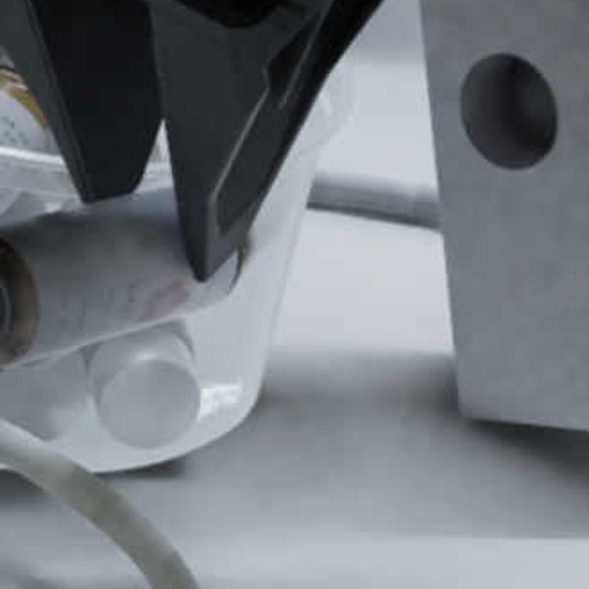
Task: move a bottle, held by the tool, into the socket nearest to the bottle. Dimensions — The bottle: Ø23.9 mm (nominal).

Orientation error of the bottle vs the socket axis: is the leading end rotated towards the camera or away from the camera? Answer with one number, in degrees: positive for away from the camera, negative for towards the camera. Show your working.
Leading end at (221, 238)
50 mm back along its center line: (46, 284)
If it were straight, that would be at (36, 305)
The difference has a component of 15.6 px towards the camera
At about 4.0 px/mm, that's 15.6 / 4.0 = 3.9 mm
Its rear end leans asin(3.9 / 50) = 4° that way, so its leading end points away from the camera
Answer: 4

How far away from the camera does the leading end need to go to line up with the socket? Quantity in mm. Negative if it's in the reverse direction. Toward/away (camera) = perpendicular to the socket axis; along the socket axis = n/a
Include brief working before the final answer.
Leading end at (221, 238), socket at (508, 112)
Gap along the axis ≈ 89.9 mm
Pushed straight in, it lands at (498, 137)
Its miss has a component of 17.4 px away from the camera
Scale that way ≈ 3.82 px/mm
Offset = 17.4 / 3.82 = 4.6 mm
Answer: -4.6

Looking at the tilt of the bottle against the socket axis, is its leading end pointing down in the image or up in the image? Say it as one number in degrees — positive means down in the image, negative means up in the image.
3

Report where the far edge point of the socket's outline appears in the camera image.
(464, 127)

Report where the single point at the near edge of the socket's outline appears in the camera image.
(553, 95)

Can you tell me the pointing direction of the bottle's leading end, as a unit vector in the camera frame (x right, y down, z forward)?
[0.54, -0.18, 0.82]
